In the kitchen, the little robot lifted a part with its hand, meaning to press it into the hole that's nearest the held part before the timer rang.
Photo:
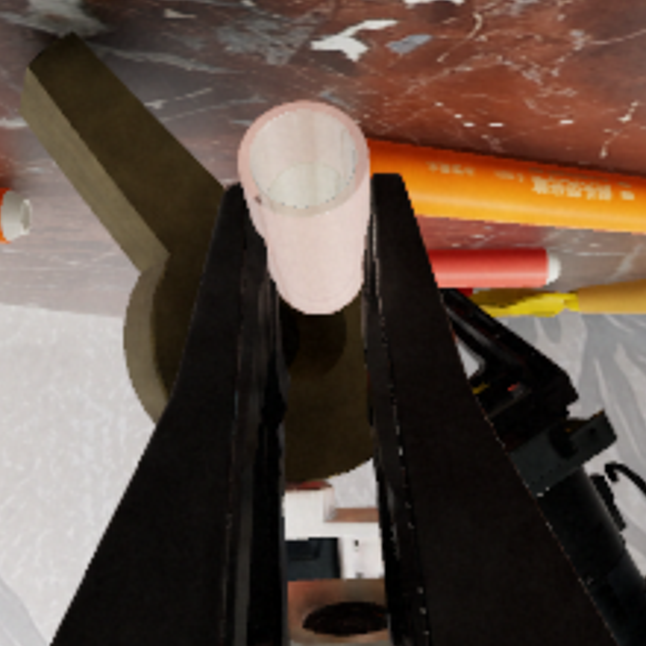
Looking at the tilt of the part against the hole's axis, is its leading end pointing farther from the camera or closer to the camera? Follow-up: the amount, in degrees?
21° farther

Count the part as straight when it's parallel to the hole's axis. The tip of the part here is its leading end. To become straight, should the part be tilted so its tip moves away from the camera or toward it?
It should be tilted so its tip moves toward the camera.

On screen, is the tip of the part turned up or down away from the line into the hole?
down

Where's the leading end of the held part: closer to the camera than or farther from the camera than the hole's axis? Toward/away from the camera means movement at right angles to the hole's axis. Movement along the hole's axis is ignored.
farther

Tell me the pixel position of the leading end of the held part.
(318, 267)

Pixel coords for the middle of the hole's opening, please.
(301, 332)

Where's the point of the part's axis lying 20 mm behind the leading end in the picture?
(310, 213)

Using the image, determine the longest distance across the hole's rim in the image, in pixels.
98

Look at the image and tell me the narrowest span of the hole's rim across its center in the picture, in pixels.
92

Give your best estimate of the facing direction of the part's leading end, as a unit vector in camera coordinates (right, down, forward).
[0.03, 0.47, 0.88]

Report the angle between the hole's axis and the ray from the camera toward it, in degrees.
21

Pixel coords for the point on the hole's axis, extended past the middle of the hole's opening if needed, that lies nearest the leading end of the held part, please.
(324, 328)

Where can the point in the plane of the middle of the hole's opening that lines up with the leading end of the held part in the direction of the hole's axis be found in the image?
(296, 274)
